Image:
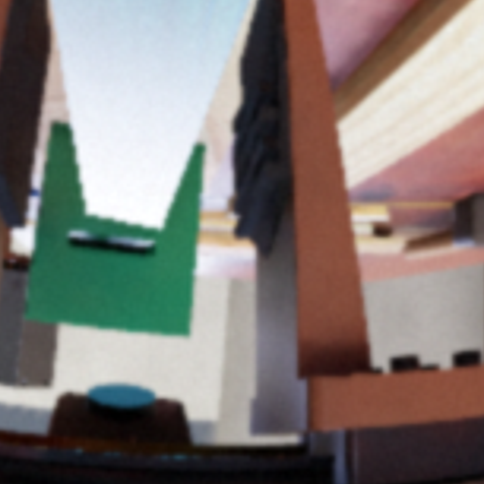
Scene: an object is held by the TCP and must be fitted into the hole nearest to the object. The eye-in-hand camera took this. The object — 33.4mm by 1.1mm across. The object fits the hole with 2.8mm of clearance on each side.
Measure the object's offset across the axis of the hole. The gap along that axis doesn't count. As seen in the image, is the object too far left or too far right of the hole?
Too far right
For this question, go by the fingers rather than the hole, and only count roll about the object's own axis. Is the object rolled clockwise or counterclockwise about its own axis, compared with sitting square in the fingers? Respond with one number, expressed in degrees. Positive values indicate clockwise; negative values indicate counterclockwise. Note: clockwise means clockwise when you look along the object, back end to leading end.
8
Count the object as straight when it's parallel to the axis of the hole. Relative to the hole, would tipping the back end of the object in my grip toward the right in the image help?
Yes
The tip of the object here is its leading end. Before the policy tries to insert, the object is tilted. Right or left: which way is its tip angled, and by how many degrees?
Right, 8 degrees
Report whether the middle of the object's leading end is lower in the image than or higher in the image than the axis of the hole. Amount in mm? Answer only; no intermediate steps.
11 mm higher
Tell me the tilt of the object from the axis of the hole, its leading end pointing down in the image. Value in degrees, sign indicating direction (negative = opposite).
2
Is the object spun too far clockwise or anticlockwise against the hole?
clockwise
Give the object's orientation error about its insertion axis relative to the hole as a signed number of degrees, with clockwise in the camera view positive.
6°
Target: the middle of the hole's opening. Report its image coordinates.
(112, 243)
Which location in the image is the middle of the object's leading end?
(124, 220)
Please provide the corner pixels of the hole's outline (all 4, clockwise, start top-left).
(69, 230), (155, 241), (154, 256), (67, 245)
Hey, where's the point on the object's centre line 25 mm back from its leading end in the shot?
(125, 209)
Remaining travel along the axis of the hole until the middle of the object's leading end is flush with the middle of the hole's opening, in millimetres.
Hard to tell from nearly end-on: about 0 to 22 mm. A side view would help.
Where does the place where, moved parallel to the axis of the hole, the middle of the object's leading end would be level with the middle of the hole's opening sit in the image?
(123, 220)
